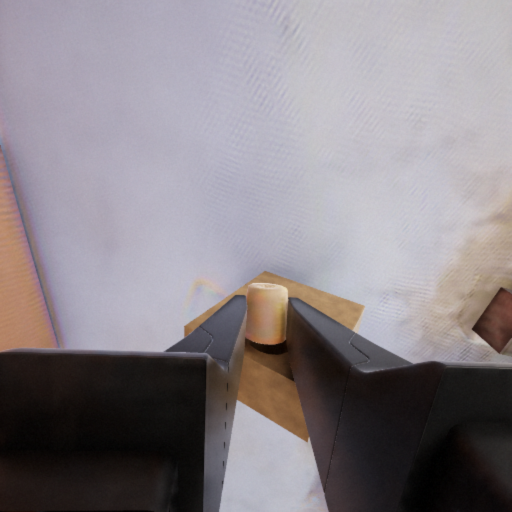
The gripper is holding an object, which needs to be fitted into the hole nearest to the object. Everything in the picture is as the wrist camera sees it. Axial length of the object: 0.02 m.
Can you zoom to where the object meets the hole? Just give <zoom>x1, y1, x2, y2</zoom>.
<zoom>190, 280, 310, 400</zoom>
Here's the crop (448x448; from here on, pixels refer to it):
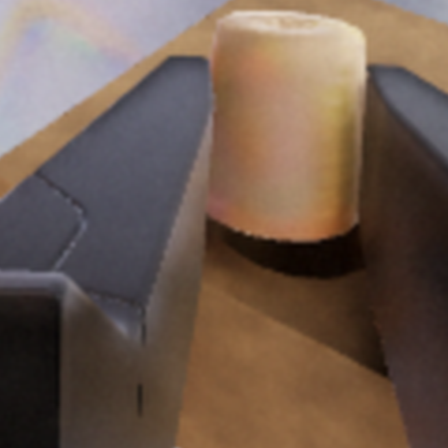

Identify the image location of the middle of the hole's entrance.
(292, 230)

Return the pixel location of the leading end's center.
(276, 213)

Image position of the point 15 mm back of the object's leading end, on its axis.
(286, 69)

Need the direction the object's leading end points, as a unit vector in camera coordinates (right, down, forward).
[-0.06, 0.98, 0.17]

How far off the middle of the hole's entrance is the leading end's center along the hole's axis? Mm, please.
4.3 mm

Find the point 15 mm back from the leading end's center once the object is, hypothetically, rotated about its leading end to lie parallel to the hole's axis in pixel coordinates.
(291, 86)

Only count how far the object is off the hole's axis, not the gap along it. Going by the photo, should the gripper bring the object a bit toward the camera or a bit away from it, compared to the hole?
A bit away from the camera, 2.9 mm.

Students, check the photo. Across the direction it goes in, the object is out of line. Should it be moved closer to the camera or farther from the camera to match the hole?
Farther

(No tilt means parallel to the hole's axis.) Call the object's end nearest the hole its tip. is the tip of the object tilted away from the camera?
no

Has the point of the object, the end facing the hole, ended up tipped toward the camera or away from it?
Toward the camera

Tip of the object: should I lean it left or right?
Left.

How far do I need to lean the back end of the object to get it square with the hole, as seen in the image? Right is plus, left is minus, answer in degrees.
2.7°
